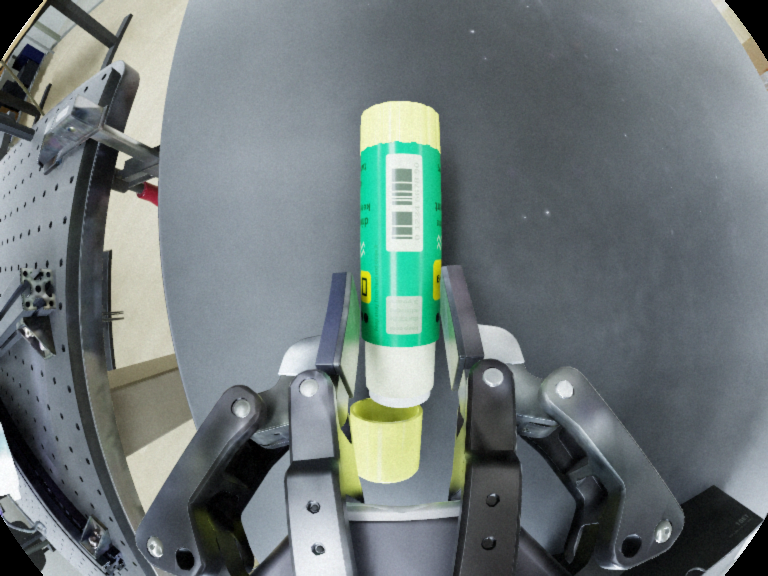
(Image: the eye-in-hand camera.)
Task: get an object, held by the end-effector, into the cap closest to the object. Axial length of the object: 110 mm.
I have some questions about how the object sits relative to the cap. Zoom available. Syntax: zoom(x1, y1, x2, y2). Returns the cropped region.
zoom(180, 110, 570, 500)
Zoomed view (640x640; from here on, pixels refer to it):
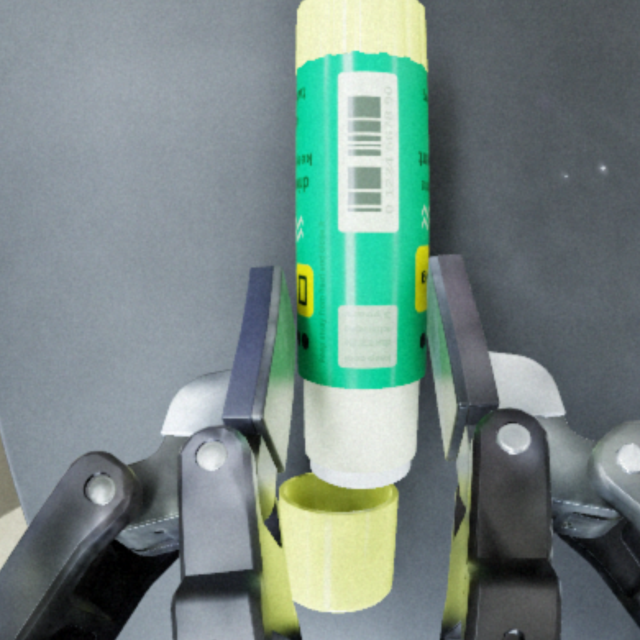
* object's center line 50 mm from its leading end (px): [362, 262]
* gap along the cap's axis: 8.0 mm
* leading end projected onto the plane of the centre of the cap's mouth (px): [359, 495]
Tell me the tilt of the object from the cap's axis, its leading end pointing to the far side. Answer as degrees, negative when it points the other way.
7.4
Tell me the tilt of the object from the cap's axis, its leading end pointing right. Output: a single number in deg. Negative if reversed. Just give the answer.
0.6
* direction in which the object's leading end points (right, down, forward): [0.00, 0.99, 0.12]
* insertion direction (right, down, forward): [-0.01, 1.00, 0.00]
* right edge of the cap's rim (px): [392, 490]
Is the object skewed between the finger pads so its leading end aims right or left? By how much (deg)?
left, 3.9°
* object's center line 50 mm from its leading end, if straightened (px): [364, 262]
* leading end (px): [360, 465]
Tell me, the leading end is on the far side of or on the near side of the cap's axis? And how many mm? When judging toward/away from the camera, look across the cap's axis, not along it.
near side, 3.1 mm
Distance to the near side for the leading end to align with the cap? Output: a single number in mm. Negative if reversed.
-3.1
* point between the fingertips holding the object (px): [359, 294]
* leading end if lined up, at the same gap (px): [339, 461]
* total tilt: 7.4°
